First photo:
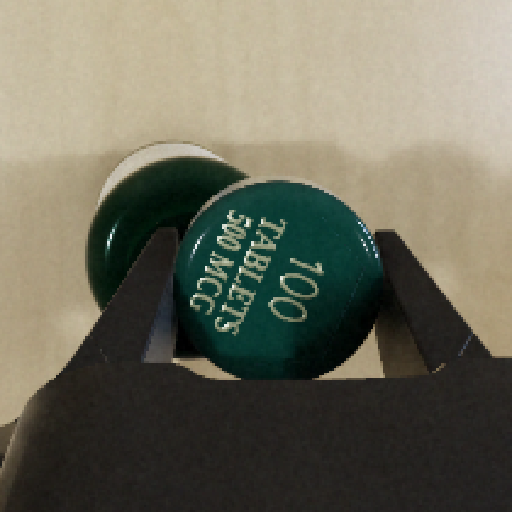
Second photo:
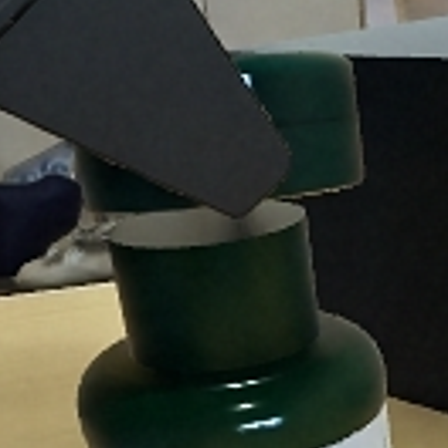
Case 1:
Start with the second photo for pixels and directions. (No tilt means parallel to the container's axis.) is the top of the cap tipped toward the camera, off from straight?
no
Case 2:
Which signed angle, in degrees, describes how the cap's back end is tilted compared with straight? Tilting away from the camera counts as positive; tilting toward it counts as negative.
+8°
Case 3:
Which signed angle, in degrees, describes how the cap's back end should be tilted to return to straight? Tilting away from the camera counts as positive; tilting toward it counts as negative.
-8°
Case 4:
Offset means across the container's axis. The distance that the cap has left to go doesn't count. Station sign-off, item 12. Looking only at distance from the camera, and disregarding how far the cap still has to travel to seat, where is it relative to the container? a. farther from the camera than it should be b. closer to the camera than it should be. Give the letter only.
b
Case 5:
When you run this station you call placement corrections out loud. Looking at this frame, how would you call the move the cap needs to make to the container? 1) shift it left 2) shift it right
1
